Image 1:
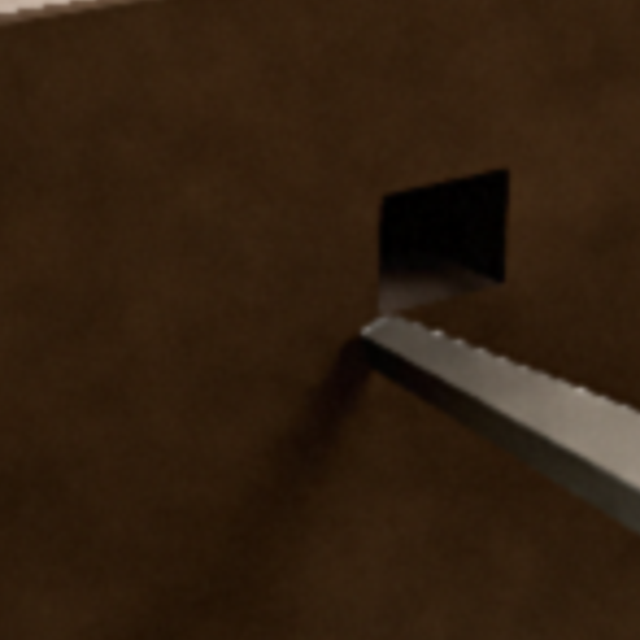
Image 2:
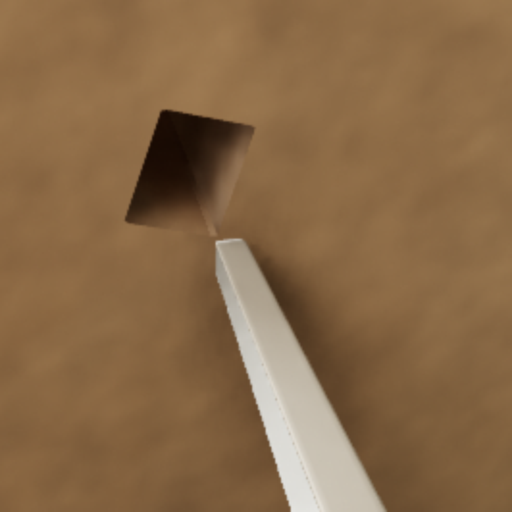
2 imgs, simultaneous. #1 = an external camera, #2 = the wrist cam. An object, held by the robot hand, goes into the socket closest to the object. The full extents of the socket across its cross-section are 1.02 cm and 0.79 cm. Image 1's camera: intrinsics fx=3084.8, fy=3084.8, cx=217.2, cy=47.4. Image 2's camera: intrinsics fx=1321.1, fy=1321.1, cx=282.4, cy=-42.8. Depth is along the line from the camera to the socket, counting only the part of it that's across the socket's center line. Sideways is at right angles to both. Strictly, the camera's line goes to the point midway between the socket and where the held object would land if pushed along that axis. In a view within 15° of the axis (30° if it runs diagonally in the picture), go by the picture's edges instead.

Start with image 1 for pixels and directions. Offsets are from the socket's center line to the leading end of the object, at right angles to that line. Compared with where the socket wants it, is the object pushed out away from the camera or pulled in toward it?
Pulled in
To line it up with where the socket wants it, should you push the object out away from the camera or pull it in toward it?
Push out
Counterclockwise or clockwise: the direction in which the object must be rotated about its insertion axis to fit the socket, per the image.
clockwise
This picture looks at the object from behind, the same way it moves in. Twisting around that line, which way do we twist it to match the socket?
Clockwise.
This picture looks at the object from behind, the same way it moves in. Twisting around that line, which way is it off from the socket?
Counterclockwise.
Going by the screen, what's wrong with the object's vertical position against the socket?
It's low
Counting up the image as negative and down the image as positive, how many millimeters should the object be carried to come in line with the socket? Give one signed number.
-7 mm
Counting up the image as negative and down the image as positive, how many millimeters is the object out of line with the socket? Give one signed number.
+7 mm
